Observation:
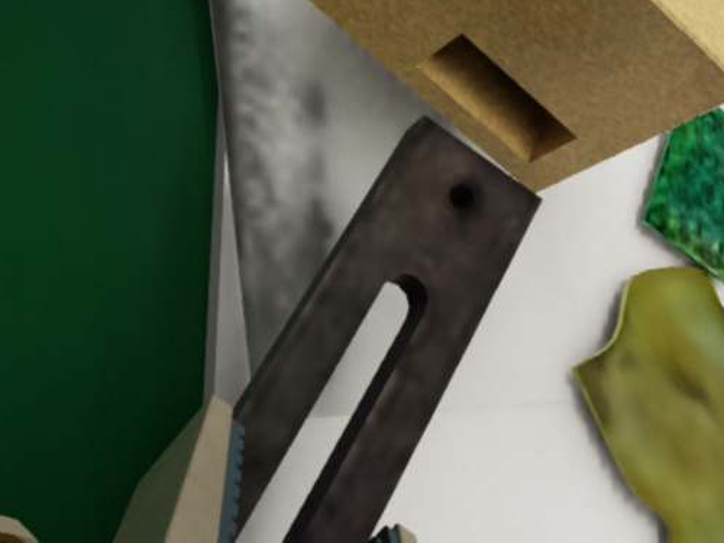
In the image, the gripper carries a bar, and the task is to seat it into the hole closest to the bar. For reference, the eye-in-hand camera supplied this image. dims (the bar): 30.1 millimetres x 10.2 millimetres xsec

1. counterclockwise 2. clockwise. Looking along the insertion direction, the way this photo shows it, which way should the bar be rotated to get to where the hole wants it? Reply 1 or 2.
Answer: 2
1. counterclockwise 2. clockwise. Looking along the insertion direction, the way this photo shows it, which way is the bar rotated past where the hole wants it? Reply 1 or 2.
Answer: 1
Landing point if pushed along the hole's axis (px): (498, 102)
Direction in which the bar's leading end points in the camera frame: [0.49, -0.75, 0.43]
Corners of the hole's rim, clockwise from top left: (416, 66), (461, 33), (577, 137), (527, 163)
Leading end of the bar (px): (473, 164)
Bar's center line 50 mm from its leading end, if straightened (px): (390, 368)
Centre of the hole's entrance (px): (496, 101)
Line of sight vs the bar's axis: 63 deg
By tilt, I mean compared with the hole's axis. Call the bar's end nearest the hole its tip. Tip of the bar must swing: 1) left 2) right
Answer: 1
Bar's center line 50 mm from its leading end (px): (354, 374)
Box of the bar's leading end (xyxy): [406, 114, 542, 210]
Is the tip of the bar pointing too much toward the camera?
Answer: Yes
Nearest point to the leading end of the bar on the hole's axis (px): (471, 163)
